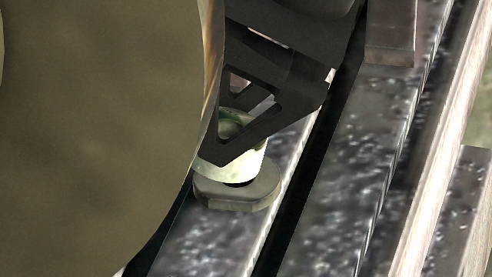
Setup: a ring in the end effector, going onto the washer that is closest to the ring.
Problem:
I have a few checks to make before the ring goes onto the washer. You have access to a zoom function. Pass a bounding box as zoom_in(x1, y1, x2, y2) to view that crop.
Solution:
zoom_in(90, 47, 320, 277)
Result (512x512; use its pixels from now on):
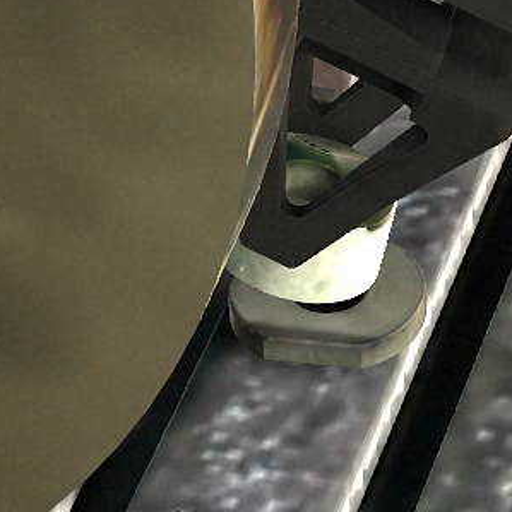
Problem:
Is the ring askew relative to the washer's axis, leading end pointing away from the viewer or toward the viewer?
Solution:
toward
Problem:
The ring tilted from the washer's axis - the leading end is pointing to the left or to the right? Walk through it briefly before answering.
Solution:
Leading end at [293, 253]
20 mm back along its center line: [311, 182]
If it were straight, that would be at [290, 184]
The difference has a component of 21.8 px to the right
At about 4.35 px/mm, that's 21.8 / 4.35 = 5.0 mm
Its top leans asin(5.0 / 20) = 14° that way, so its leading end points to the left
Answer: left
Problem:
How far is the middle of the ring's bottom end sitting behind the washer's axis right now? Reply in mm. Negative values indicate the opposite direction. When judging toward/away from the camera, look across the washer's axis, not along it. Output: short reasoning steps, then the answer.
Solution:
Leading end at [293, 253], washer at [327, 288]
Gap along the axis ≈ 8.5 mm
Pushed straight on, it lands at [295, 281]
Its miss has a component of 8.1 px away from the viewer
Scale that way ≈ 2.67 px/mm
Offset = 8.1 / 2.67 = 3.0 mm
Answer: 3.0
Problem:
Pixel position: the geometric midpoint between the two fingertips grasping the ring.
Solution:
[279, 205]
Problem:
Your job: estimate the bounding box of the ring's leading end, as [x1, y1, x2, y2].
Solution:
[209, 203, 377, 304]
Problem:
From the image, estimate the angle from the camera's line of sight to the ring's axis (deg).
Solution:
57°
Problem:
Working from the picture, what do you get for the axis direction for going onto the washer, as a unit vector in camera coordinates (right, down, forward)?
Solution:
[0.03, 0.79, 0.61]
